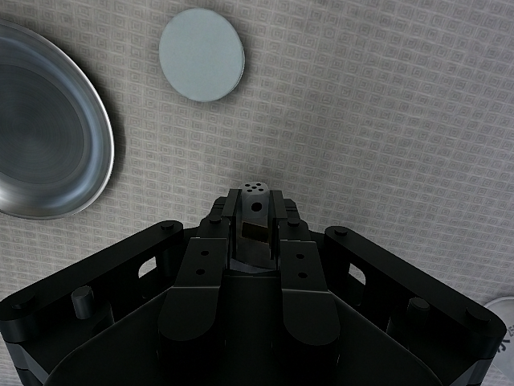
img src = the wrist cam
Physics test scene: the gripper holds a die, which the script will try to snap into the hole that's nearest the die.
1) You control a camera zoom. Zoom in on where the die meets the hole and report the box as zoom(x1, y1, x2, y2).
zoom(190, 170, 290, 270)
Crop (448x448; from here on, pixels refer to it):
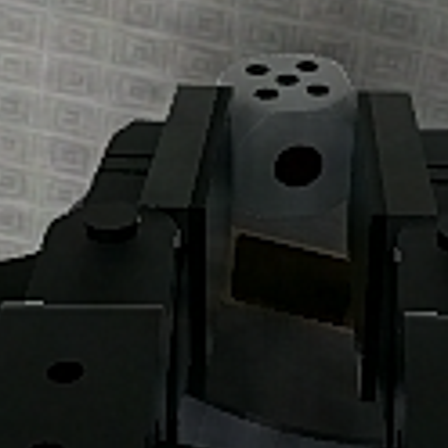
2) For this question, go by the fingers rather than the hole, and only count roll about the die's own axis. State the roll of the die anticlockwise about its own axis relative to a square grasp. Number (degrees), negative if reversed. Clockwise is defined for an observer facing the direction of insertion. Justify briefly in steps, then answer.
Across its leading end, its midline runs from [224, 193] to [344, 182]
Square in the fingers, that would run from [223, 185] to [346, 189]
So it's rolled about 13° anticlockwise
=> 13
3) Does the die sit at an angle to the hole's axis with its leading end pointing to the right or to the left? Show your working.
Leading end at [285, 187]
10 mm back along its center line: [286, 123]
If it were straight, that would be at [305, 122]
The difference has a component of 17.8 px to the left
At about 7.66 px/mm, that's 17.8 / 7.66 = 2.3 mm
Its tail end leans asin(2.3 / 10) = 13° that way, so its leading end points to the right
=> Right
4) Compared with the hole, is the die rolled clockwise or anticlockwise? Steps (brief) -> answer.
Across its leading end, its midline runs from [224, 193] to [344, 182]
Matched to the hole, that would run from [223, 185] to [346, 189]
So it's rolled about 13° anticlockwise
=> Anticlockwise
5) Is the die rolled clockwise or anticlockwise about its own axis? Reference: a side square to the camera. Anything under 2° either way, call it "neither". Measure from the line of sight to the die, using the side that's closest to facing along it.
Anticlockwise
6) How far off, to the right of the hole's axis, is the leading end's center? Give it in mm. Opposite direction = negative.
-5.8
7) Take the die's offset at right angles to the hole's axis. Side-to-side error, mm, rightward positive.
-5.8 mm
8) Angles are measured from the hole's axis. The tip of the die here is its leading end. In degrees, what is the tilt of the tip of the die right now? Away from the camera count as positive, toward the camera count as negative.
+9°
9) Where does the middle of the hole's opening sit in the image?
[300, 280]
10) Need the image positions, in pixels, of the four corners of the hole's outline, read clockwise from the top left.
[236, 232], [362, 263], [369, 333], [230, 299]
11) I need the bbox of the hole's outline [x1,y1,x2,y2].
[230, 232, 369, 333]
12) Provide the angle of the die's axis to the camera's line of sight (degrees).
57
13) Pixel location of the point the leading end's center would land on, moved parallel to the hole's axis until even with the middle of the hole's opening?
[261, 262]
